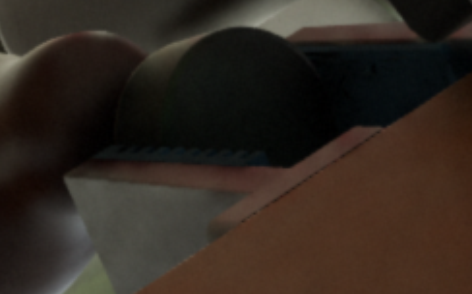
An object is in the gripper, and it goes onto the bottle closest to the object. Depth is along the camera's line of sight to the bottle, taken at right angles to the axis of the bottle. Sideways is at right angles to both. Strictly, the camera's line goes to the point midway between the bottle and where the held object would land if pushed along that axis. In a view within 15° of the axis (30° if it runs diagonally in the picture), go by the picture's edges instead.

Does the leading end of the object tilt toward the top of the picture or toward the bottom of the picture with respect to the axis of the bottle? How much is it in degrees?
9° up
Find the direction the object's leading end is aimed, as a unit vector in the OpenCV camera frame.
[-0.49, 0.18, 0.85]
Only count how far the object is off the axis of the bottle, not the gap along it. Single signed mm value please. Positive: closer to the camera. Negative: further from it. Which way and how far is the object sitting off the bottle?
-8
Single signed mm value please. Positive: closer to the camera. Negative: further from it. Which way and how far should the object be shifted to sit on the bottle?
8
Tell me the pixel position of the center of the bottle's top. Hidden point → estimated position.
x=109, y=104
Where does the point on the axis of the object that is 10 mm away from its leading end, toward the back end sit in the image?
x=237, y=133
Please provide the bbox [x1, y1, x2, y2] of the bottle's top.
[47, 38, 172, 171]
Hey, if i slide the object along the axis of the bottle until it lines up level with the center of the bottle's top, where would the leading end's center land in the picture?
x=190, y=148
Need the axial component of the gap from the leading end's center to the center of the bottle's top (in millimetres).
3
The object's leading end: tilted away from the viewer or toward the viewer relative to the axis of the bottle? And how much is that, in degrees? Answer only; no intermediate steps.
3° toward
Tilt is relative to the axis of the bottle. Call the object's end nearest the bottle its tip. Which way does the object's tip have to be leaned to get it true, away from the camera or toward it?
Away
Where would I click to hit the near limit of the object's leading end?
x=125, y=188
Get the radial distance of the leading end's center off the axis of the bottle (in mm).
15
